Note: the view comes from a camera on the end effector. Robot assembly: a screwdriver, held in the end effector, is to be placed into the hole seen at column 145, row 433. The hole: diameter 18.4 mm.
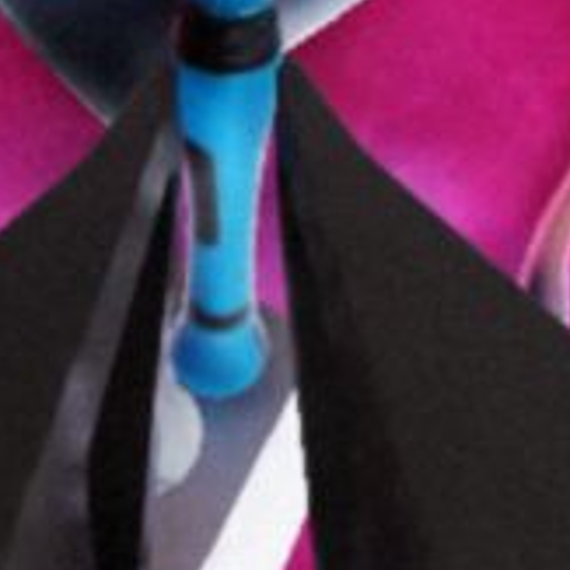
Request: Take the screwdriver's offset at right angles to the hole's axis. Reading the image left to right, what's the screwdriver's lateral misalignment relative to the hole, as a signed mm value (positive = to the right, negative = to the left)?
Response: +12 mm
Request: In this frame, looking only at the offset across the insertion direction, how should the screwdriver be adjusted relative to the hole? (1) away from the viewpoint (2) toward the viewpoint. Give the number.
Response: 2
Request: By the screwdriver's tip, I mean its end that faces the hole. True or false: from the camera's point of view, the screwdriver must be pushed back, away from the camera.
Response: False
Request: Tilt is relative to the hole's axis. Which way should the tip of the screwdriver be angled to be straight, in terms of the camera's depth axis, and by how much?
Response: Toward the camera, 3.3°
